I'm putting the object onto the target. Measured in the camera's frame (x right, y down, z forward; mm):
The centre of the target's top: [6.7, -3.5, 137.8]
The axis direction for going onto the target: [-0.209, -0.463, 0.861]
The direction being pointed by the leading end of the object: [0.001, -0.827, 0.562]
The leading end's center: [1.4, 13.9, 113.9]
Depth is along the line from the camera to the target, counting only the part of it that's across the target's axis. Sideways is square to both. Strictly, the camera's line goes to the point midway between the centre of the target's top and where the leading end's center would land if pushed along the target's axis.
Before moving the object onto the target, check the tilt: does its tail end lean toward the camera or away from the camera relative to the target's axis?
away
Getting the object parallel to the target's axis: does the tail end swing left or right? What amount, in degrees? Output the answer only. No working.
right, 20°
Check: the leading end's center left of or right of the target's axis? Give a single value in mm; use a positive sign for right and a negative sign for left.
-11.9
